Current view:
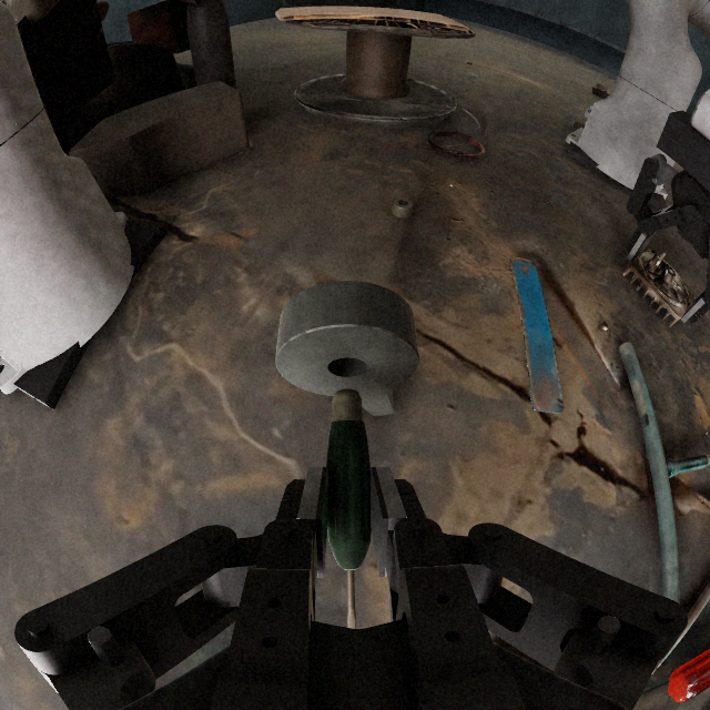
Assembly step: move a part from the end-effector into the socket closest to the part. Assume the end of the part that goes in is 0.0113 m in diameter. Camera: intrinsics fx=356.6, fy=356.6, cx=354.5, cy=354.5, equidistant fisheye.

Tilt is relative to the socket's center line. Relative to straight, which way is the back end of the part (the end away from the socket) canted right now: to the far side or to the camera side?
Far side
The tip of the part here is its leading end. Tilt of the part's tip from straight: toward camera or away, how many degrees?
Toward, 14.8°
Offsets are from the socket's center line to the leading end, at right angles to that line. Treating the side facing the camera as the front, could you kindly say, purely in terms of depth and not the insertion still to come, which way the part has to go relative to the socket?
Toward the back
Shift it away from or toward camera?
Away
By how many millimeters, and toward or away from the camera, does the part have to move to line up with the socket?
1.9 mm away from the camera.
